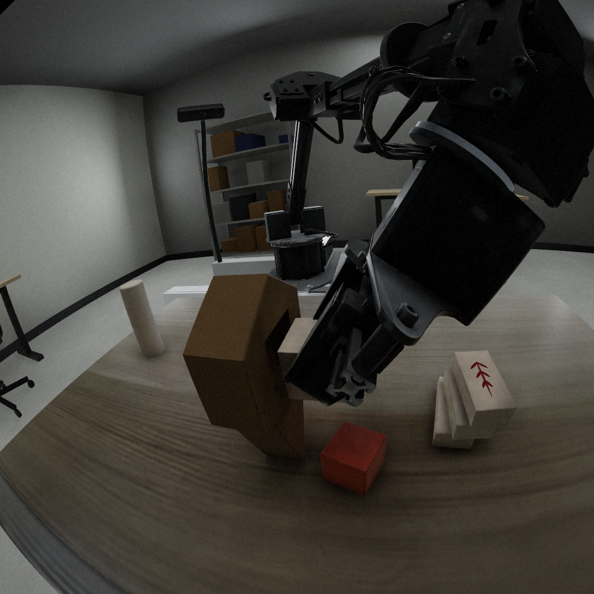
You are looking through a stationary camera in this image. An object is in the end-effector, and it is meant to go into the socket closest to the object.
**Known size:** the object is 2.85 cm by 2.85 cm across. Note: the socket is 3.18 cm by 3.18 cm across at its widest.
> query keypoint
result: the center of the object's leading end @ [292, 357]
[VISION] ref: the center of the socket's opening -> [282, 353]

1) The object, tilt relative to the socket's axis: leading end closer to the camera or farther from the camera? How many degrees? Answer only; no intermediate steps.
1 degree farther
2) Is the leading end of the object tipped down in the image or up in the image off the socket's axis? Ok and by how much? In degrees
0 degrees
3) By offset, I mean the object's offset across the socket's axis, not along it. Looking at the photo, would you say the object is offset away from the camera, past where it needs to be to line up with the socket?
Yes
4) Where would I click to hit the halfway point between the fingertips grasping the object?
[316, 366]
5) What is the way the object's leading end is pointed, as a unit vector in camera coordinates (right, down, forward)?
[-0.96, 0.01, 0.27]
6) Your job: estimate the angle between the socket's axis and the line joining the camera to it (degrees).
70
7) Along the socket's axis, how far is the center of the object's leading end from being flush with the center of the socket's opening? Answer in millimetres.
3.0 mm
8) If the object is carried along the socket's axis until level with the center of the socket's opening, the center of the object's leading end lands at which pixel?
[286, 357]
